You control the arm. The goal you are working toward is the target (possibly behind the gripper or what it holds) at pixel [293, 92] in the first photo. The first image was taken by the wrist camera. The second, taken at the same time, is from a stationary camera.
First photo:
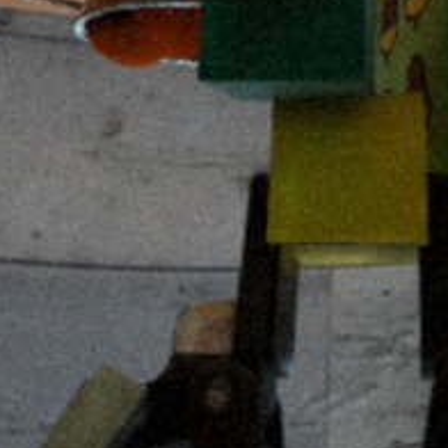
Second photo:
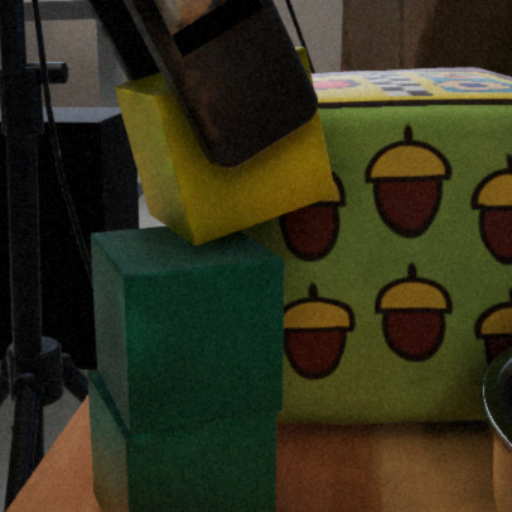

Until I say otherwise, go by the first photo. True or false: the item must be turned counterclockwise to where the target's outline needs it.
False
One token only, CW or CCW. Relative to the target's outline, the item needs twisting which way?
CW
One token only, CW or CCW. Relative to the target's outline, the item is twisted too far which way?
CCW
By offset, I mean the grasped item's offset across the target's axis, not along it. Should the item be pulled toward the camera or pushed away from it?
pulled
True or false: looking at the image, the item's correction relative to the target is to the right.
False
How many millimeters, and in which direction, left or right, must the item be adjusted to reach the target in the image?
12.3 mm, left
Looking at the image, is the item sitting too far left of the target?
No
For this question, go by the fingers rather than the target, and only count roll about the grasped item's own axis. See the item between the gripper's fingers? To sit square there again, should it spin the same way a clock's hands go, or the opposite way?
It should spin the same way as a clock's hands, by 2°.
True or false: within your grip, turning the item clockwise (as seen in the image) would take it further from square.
False
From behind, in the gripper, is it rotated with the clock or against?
against
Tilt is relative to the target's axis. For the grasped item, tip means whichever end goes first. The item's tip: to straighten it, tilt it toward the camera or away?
Toward, by 13°.
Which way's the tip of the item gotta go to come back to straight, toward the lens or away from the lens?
Toward
